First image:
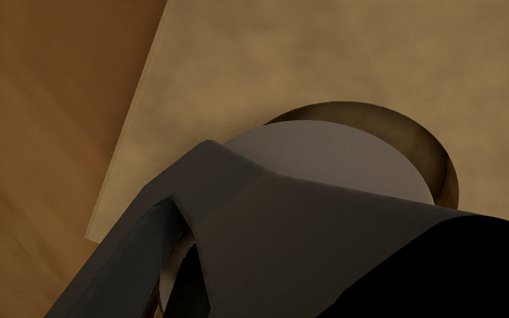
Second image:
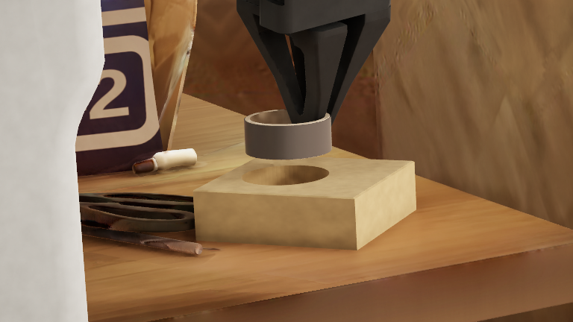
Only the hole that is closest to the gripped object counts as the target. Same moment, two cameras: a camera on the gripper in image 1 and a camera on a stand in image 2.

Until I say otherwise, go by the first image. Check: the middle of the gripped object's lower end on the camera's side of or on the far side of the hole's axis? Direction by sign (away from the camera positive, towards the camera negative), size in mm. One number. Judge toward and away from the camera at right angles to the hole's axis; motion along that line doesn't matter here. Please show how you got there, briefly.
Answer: The first image: leading end at (305, 231), hole at (337, 205)
The second image: leading end at (288, 151), hole at (285, 175)
Let g be the gap along the axis, d the offset away from the first image's camera, and s the offset to the right in the first image
s ≈ -6.1 mm
In the first image it looks 4.3 mm out along the axis: 0.61 g + 0.79 d + 0.04 s = 4.3
In the second image it looks 12.2 mm out along the axis: 0.97 g - 0.01 d - 0.22 s = 12.2
Solving: g = 11.2 mm, d = -2.9 mm
Answer: -2.9
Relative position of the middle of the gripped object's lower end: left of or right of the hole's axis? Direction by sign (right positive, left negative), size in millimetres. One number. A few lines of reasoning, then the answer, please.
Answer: Leading end at (305, 231), hole at (337, 205)
Gap along the axis ≈ 11.1 mm
Pushed straight in, it lands at (306, 193)
Its miss has a component of 31.6 px left
Scale that way ≈ 5.18 px/mm
Offset = 31.6 / 5.18 = 6.1 mm
Answer: -6.1
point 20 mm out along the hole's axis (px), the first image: (342, 279)
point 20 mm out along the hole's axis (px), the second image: (283, 137)
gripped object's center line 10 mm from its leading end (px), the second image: (287, 132)
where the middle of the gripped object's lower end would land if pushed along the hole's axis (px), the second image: (289, 172)
